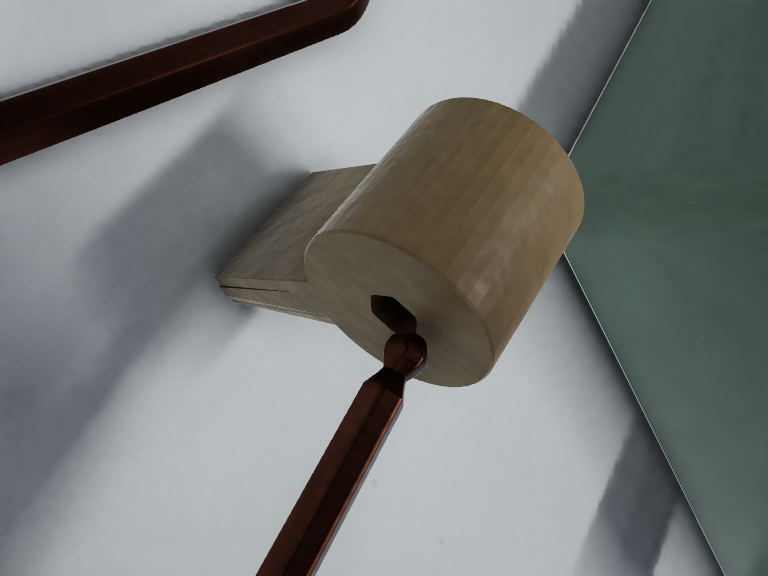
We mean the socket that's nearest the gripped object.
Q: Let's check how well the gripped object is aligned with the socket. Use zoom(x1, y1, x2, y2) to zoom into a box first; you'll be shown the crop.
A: zoom(320, 270, 550, 500)
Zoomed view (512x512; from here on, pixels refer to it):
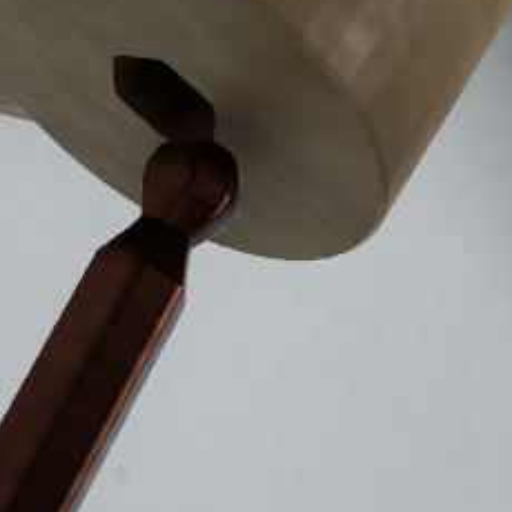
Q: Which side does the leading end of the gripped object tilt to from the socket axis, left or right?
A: Left
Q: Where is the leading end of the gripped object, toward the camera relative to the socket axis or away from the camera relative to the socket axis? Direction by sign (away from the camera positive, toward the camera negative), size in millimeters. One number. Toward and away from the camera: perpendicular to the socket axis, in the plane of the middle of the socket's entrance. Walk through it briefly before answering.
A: Leading end at (211, 149), socket at (163, 100)
Gap along the axis ≈ 2.5 mm
Pushed straight in, it lands at (226, 128)
Its miss has a component of 14.2 px toward the camera
Scale that way ≈ 5.59 px/mm
Offset = 14.2 / 5.59 = 2.5 mm
Final answer: -2.5
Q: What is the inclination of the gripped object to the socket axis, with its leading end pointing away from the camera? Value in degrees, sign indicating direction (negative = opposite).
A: -5
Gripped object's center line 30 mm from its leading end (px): (36, 468)
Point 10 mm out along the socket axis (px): (101, 186)
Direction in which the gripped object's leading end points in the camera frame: [0.46, -0.78, 0.42]
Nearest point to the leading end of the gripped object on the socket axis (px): (148, 121)
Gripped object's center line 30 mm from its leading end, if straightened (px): (8, 440)
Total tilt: 7°
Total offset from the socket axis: 6.3 mm
